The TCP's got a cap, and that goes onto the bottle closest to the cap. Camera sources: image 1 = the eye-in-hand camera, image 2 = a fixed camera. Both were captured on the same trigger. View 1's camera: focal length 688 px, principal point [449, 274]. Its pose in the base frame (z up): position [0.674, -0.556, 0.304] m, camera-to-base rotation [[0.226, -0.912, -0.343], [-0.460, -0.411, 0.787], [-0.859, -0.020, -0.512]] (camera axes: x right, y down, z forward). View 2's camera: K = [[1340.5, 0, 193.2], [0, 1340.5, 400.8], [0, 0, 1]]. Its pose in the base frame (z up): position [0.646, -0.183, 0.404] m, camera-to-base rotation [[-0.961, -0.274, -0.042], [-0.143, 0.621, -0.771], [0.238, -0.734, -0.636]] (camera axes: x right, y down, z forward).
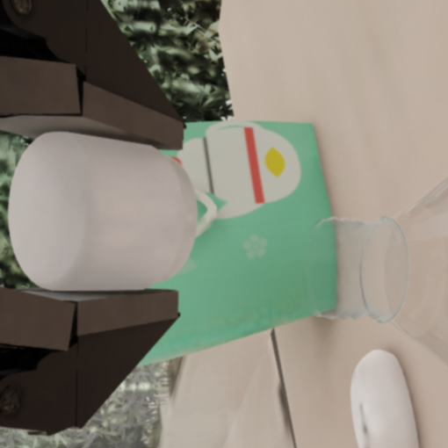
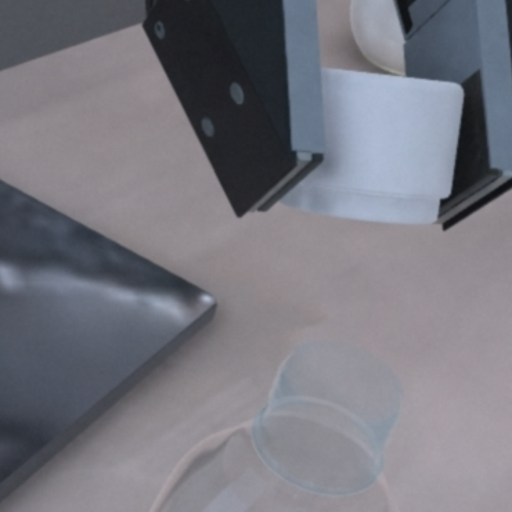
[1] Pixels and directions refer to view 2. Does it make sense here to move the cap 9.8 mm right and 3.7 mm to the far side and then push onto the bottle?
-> Not yet. Swing the cap's rear end 13 degrees right and 23 degrees to the near side, pivoting on its leading end. Then make that move, and guide it straight on.
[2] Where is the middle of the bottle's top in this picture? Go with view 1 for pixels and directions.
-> [326, 268]
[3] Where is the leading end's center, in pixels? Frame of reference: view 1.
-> [156, 218]
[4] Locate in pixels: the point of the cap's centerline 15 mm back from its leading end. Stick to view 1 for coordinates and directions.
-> [92, 213]
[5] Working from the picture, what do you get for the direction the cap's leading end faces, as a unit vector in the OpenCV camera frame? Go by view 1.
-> [0.54, 0.00, 0.84]
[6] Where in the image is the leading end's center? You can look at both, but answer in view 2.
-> [356, 211]
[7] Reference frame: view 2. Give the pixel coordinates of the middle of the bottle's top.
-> [341, 387]
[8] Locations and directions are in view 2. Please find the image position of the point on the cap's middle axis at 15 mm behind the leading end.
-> [368, 128]
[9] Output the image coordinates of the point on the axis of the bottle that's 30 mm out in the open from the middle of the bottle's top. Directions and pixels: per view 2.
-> [390, 270]
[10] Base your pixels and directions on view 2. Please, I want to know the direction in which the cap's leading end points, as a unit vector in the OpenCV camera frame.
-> [-0.11, 0.96, 0.25]
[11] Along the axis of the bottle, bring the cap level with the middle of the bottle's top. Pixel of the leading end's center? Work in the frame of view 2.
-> [292, 380]
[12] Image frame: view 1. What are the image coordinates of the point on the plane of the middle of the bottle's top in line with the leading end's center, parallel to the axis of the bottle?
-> [330, 228]
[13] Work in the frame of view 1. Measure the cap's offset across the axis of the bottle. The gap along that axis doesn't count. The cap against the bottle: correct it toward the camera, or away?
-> away
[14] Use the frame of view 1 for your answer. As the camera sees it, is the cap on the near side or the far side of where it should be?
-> the near side
